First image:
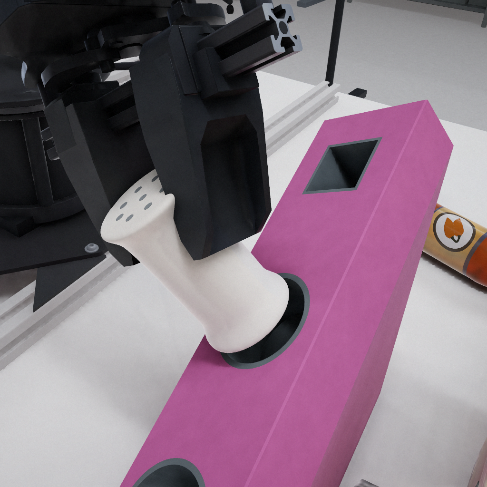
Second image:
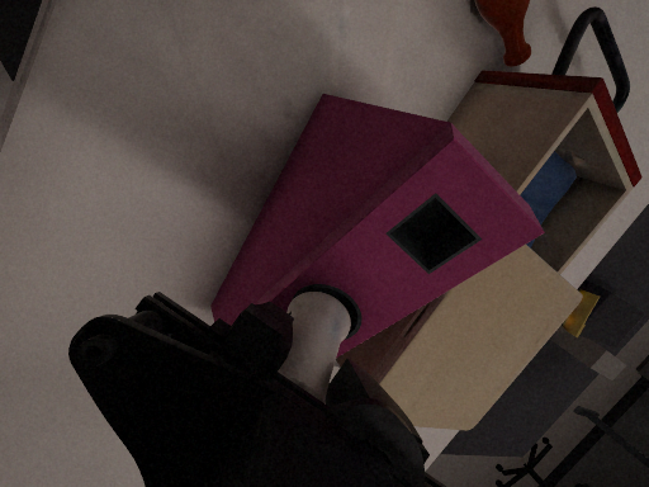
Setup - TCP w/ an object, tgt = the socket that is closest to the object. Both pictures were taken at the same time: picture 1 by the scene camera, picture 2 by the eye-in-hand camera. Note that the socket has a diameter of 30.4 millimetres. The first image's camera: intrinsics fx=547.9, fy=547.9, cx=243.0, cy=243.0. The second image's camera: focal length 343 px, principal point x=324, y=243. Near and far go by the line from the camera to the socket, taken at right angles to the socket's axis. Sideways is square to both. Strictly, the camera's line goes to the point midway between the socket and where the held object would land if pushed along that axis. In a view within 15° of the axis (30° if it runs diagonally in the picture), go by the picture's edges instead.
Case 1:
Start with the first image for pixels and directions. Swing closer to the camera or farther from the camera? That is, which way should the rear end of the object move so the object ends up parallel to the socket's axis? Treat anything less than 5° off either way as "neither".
neither

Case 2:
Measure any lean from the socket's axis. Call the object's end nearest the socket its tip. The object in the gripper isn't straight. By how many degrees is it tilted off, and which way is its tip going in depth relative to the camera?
3°, tip toward the camera

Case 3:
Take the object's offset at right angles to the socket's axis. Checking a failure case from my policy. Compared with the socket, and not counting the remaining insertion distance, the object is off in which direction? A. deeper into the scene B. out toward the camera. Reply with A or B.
A

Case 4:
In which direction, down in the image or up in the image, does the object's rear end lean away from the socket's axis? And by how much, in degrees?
Up, 5°

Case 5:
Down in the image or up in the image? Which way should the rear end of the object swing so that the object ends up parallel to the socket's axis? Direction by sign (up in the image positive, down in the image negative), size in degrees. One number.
-5
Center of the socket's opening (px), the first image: x=262, y=318
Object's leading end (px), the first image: x=248, y=313
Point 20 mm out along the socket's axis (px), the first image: x=221, y=281
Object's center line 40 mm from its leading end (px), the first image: x=165, y=221
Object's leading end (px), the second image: x=318, y=318
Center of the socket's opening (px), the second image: x=325, y=313
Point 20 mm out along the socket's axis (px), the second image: x=313, y=345
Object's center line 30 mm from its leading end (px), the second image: x=300, y=366
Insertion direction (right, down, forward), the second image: [0.27, -0.49, 0.83]
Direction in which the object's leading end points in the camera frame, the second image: [0.22, -0.42, 0.88]
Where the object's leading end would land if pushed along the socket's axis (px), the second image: x=321, y=312
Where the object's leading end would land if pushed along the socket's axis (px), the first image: x=256, y=320
